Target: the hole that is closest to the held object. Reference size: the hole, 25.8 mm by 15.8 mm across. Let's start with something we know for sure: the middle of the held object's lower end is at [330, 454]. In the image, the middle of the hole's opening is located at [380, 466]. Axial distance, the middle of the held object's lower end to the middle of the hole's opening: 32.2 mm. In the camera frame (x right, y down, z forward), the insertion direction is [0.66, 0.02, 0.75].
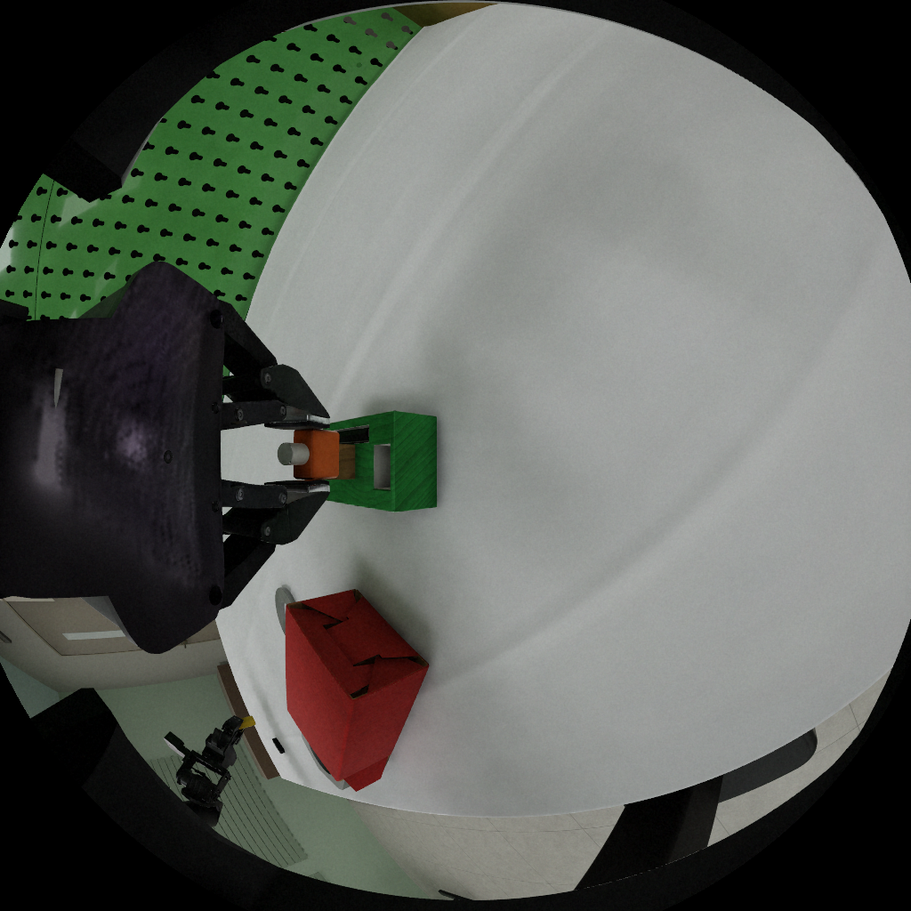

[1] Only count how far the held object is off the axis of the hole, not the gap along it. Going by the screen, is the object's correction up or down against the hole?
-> The correction is down on the screen.
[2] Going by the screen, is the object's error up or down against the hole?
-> The error is up on the screen.
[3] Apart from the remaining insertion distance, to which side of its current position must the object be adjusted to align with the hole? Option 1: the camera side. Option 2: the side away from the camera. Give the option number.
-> 1
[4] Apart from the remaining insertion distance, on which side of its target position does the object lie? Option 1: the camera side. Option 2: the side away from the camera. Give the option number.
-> 2
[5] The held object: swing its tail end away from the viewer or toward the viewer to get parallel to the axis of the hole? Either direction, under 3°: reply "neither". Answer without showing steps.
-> Away
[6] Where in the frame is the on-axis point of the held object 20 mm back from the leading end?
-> [306, 454]
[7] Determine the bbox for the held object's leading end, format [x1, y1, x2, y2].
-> [320, 432, 340, 476]
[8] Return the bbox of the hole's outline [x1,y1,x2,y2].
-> [372, 443, 389, 490]
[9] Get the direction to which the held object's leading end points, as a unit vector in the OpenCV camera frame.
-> [0.24, 0.00, 0.97]
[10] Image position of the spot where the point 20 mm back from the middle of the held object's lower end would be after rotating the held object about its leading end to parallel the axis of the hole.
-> [295, 453]
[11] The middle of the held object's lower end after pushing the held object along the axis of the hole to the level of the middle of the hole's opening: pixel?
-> [378, 455]
